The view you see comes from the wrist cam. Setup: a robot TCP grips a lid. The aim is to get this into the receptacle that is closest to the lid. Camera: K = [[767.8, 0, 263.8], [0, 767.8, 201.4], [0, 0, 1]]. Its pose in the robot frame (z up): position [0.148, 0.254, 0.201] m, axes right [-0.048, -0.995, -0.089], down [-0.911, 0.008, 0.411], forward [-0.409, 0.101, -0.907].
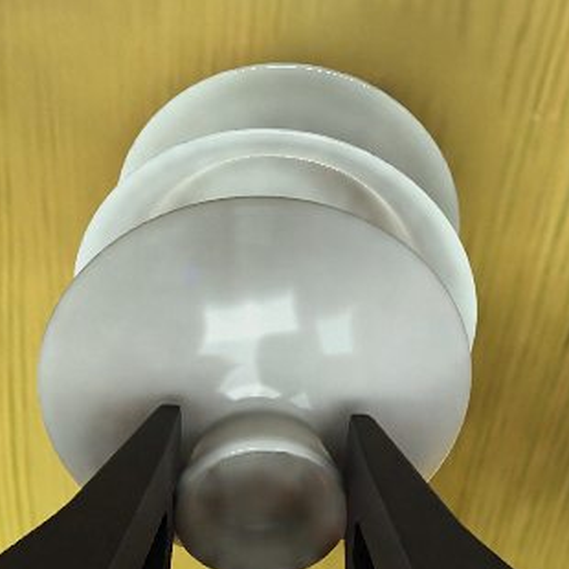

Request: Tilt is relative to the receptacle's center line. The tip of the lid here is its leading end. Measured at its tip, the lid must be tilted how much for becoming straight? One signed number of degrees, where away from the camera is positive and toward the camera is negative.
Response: -1.9°
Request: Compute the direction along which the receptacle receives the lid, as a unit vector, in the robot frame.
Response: [0.00, 0.00, -1.00]
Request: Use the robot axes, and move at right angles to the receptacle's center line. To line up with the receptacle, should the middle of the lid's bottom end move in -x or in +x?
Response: -x
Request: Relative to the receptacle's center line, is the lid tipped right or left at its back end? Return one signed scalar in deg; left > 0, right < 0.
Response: -6.9
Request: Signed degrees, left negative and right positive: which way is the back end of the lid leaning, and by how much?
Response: +6.9°
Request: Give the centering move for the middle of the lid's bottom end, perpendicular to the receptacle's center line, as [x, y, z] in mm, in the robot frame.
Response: [-7.3, 0.8, 0.0]
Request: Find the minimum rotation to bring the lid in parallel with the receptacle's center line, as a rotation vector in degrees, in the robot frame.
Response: [-7, -1, 0]
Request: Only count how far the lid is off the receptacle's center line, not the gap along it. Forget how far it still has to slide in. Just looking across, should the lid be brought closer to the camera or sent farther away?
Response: farther away
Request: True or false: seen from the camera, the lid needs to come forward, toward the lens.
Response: False
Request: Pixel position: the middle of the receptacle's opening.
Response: (269, 319)
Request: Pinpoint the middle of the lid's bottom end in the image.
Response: (256, 389)
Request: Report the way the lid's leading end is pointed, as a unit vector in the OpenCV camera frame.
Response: [-0.04, -0.40, 0.92]
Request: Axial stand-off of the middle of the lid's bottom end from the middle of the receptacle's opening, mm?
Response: 33.3 mm
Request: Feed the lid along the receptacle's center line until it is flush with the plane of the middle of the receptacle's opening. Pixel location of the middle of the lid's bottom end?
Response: (271, 291)
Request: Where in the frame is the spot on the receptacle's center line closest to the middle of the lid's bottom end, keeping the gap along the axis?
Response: (253, 422)
